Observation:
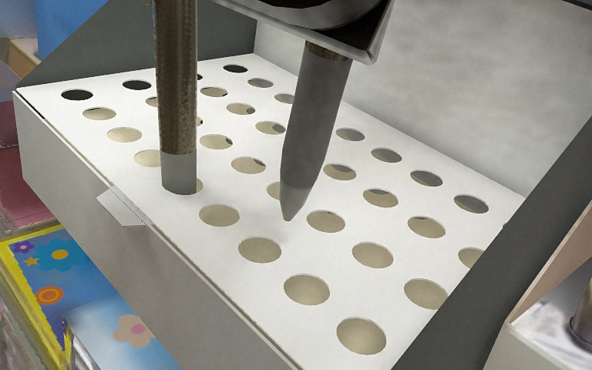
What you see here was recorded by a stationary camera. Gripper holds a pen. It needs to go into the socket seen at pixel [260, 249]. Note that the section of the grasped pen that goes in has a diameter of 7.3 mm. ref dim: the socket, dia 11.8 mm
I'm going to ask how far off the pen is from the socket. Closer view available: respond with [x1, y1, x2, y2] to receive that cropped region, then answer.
[180, 100, 360, 280]
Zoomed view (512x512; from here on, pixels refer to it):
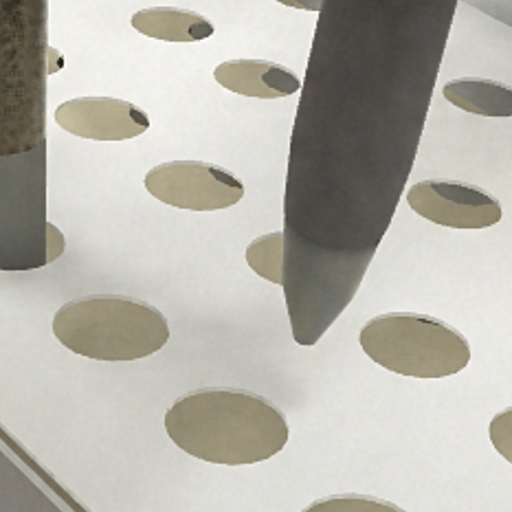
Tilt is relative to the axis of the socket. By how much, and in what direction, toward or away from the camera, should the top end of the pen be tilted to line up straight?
7° away from the camera
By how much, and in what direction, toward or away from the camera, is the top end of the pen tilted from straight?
7° toward the camera
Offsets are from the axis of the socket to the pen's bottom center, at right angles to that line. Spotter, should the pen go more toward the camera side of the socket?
Yes
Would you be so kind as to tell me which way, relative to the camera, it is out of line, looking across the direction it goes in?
Away from the camera
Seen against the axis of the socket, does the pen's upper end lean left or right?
right
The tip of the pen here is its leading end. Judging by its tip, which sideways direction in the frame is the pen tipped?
Left
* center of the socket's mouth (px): (227, 424)
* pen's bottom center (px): (305, 337)
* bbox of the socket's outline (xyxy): [164, 387, 288, 464]
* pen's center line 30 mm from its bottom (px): (371, 73)
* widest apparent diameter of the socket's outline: 125 px
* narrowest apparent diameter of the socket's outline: 77 px
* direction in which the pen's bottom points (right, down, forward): [-0.19, 0.77, 0.61]
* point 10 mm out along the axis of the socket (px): (238, 339)
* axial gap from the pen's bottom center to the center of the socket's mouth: 8.8 mm
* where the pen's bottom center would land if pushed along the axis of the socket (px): (293, 411)
